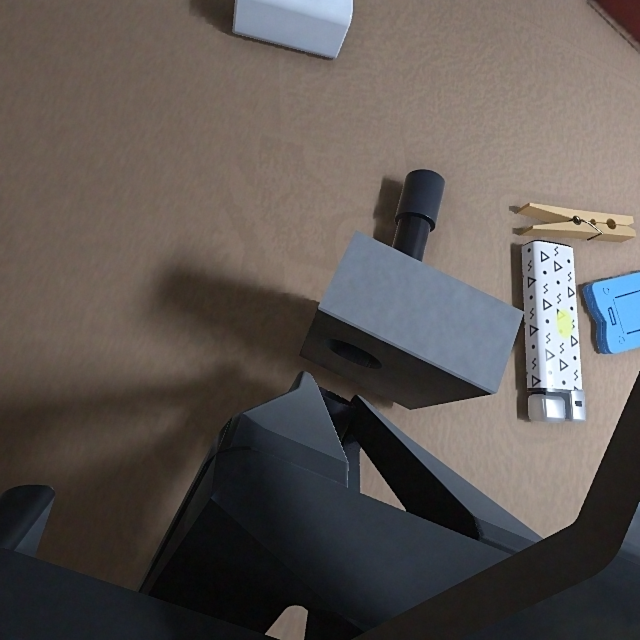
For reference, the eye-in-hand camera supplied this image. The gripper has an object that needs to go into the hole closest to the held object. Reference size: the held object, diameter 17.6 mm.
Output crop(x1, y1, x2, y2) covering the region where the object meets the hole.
crop(270, 310, 410, 450)
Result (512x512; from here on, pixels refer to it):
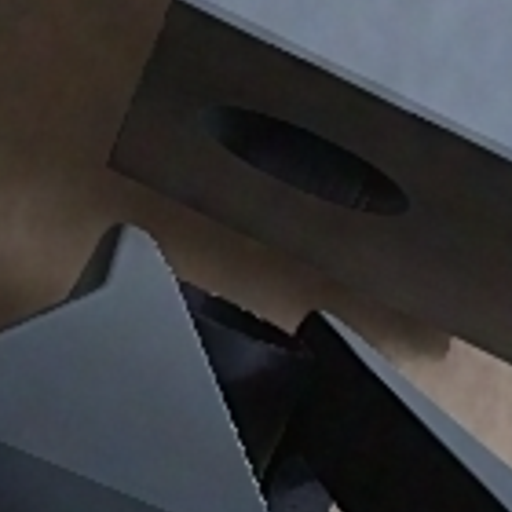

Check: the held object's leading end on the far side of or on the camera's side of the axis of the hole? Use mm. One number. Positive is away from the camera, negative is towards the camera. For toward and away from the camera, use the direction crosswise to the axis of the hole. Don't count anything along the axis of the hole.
9.9

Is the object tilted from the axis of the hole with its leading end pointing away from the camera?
no

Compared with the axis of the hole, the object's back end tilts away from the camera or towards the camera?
away
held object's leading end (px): (224, 312)
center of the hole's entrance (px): (302, 161)
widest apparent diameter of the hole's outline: 232 px
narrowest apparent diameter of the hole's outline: 58 px
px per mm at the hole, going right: 12.0
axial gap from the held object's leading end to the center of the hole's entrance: 12.7 mm
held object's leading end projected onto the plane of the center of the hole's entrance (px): (283, 183)
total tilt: 15.8 deg
